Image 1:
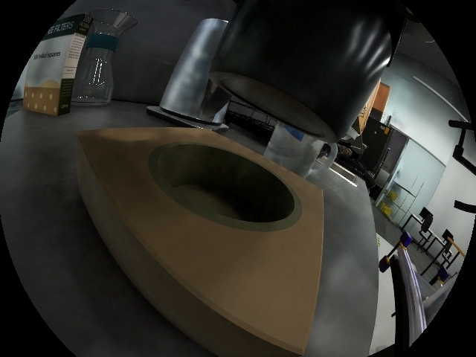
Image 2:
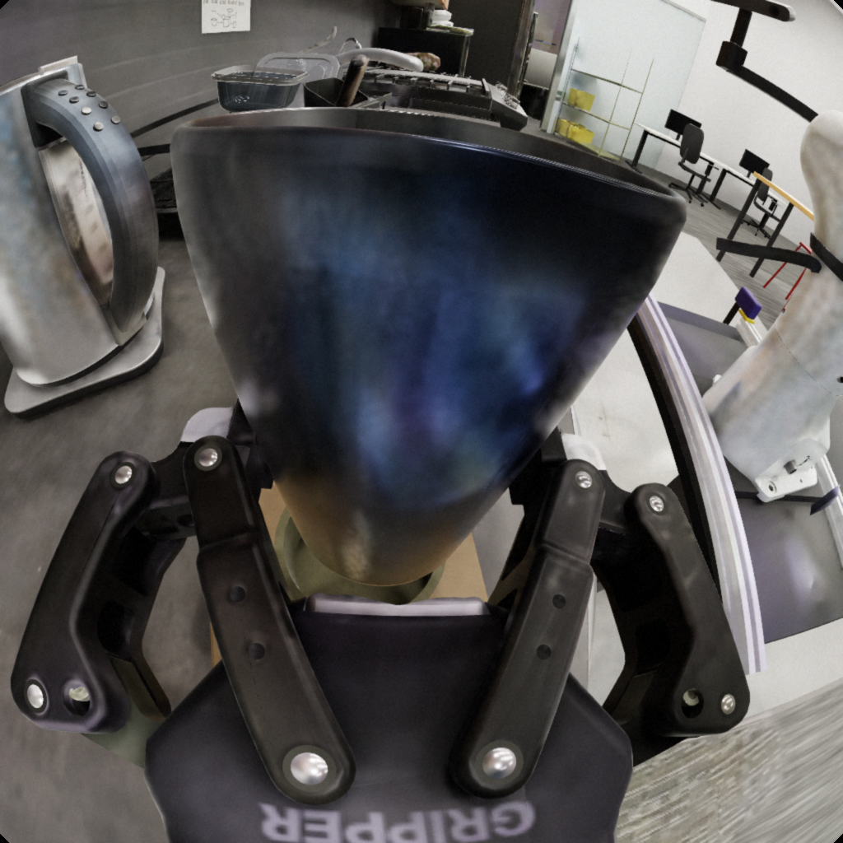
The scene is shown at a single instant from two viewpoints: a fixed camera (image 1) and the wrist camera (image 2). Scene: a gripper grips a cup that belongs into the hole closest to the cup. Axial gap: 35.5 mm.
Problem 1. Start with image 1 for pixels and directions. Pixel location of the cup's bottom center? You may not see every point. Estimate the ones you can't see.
(272, 108)

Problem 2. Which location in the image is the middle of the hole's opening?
(230, 172)

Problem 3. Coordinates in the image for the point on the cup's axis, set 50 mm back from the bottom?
(315, 27)

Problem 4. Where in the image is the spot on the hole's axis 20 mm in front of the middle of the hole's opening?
(245, 134)

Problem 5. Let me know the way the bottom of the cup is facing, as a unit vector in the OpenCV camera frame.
[-0.45, 0.84, 0.29]

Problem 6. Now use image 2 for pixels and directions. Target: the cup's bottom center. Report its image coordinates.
(380, 513)

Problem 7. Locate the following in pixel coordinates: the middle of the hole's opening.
(360, 542)

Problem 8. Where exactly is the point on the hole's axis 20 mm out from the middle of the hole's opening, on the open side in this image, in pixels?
(359, 525)

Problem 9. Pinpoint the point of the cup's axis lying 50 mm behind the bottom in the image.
(391, 417)

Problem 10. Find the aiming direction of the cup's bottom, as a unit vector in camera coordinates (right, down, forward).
[-0.14, 0.70, 0.70]

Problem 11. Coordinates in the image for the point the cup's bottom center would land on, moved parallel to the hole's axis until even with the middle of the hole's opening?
(377, 545)

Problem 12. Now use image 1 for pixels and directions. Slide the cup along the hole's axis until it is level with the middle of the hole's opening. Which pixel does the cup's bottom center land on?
(241, 181)

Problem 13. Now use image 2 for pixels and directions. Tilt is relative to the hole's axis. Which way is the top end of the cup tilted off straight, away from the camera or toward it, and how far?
Away from the camera, 8 degrees

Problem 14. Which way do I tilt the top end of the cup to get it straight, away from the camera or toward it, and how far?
Toward the camera, 8 degrees

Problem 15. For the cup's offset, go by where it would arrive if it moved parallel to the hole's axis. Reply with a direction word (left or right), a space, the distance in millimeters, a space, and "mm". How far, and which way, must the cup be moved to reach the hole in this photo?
left 7.9 mm

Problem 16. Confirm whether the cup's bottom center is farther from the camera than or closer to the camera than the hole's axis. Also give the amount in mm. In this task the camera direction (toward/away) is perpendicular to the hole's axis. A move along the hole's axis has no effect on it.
Closer, 1.2 mm

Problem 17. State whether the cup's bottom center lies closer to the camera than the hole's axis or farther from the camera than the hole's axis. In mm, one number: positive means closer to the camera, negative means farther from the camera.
1.2

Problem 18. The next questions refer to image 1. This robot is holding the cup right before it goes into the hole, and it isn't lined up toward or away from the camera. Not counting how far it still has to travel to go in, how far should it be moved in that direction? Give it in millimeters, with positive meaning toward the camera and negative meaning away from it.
-4.9 mm

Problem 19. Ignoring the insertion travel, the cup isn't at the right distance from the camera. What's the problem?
It's too close to the camera.
